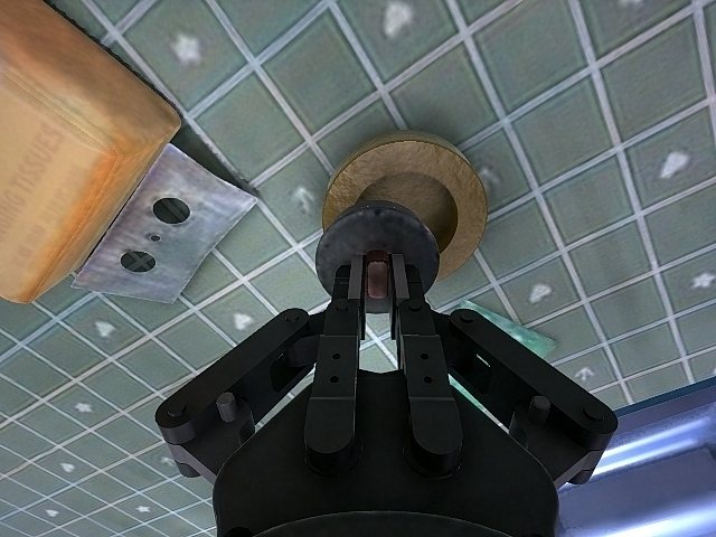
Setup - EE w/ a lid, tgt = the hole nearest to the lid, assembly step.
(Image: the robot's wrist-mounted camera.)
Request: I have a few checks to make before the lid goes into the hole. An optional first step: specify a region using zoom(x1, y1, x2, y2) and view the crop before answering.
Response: zoom(260, 50, 530, 320)
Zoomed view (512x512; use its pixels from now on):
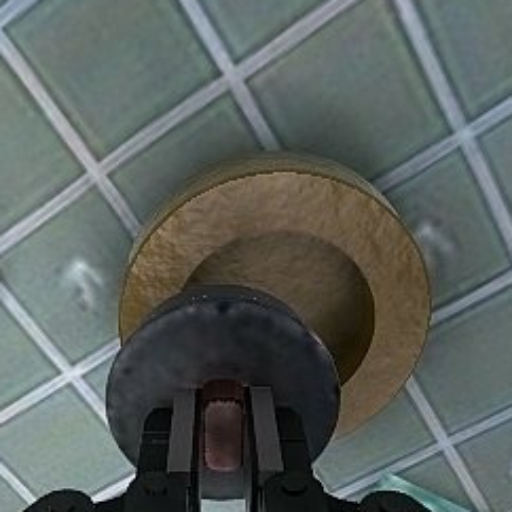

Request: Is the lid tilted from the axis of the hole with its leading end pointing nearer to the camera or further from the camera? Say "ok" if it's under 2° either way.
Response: ok
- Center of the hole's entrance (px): (273, 328)
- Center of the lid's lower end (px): (221, 376)
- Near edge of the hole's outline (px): (264, 230)
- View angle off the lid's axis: 29.5°
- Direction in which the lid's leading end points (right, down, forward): [0.02, -0.54, 0.84]
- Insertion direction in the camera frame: [0.01, -0.54, 0.84]
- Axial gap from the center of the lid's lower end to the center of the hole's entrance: 27.3 mm
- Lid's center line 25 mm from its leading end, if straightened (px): (223, 426)
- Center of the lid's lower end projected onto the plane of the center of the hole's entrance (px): (219, 332)
